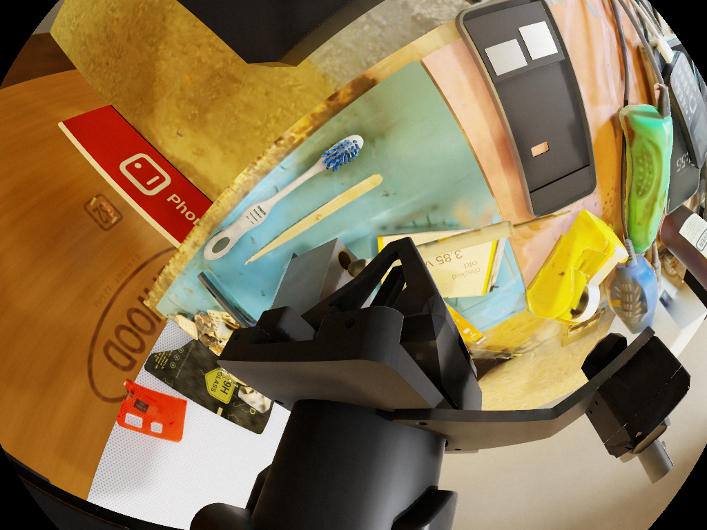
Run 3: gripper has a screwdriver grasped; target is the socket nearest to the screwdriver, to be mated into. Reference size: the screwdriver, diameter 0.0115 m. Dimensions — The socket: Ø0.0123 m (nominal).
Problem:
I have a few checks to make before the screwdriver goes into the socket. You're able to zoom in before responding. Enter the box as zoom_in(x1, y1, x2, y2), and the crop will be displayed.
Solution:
zoom_in(300, 220, 400, 320)
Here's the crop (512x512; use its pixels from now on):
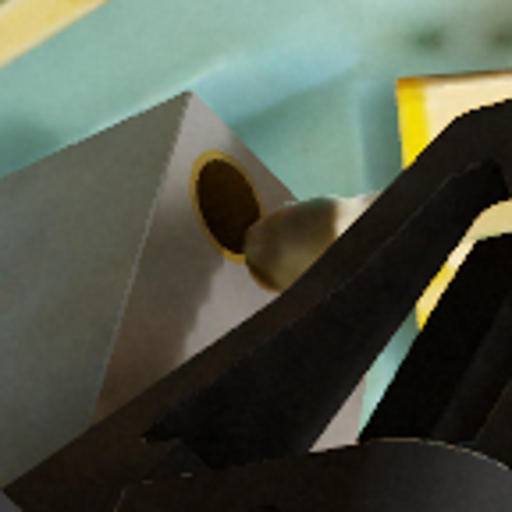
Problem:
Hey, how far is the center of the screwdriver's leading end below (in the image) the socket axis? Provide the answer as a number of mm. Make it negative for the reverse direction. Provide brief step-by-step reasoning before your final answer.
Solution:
Leading end at (265, 257), socket at (229, 206)
Gap along the axis ≈ 0.7 mm
Pushed straight in, it lands at (261, 259)
Its miss has a component of 60.7 px down in the image
Scale that way ≈ 8.08 px/mm
Offset = 60.7 / 8.08 = 7.5 mm
Final answer: +7.5
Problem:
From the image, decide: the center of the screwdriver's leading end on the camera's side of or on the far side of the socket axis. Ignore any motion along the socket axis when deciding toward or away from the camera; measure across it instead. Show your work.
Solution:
Leading end at (265, 257), socket at (229, 206)
Gap along the axis ≈ 0.7 mm
Pushed straight in, it lands at (261, 259)
Its miss has a component of 11.0 px away from the camera
Scale that way ≈ 4.58 px/mm
Offset = 11.0 / 4.58 = 2.4 mm
Final answer: Far side
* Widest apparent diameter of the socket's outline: 100 px
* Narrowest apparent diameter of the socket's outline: 57 px
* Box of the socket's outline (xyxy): [196, 159, 261, 254]
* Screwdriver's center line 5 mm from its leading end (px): (298, 249)
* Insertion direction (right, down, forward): [-0.78, 0.29, 0.55]
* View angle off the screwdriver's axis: 56 degrees
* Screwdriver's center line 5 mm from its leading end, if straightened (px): (298, 246)
